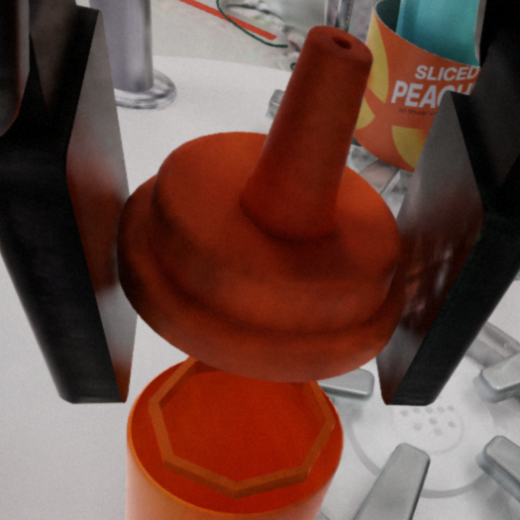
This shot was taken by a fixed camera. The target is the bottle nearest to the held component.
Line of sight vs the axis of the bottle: 36°
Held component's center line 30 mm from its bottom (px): (322, 48)

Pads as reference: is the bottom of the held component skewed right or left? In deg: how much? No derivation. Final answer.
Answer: Left, 4°

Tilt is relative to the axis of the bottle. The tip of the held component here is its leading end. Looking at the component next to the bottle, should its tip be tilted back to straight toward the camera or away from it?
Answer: Its tip should be tilted back toward the camera.
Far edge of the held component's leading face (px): (281, 194)

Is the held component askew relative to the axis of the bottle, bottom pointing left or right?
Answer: Left

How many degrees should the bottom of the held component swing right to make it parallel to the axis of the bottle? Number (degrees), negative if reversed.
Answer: 3
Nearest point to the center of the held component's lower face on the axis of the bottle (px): (264, 275)
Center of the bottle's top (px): (247, 410)

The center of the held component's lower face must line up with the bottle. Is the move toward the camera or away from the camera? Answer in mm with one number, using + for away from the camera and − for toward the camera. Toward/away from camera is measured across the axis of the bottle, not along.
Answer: 0.0
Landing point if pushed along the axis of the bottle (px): (251, 411)
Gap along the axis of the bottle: 29.9 mm
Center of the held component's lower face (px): (270, 276)
